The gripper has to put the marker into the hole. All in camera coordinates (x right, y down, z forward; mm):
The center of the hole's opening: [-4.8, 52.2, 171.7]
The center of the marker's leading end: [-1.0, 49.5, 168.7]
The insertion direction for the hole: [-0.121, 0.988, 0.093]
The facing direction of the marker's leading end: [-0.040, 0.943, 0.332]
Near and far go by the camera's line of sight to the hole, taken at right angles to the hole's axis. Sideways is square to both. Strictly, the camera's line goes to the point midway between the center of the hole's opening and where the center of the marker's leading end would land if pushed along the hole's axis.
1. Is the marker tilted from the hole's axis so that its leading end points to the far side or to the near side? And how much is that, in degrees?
14 degrees to the far side

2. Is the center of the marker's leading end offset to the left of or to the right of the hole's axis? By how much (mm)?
3.5 mm right

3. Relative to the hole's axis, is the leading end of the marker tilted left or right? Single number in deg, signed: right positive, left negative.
4

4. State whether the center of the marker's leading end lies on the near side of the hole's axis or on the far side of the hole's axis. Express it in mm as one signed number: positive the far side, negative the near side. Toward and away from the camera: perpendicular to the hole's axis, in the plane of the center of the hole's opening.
-2.6
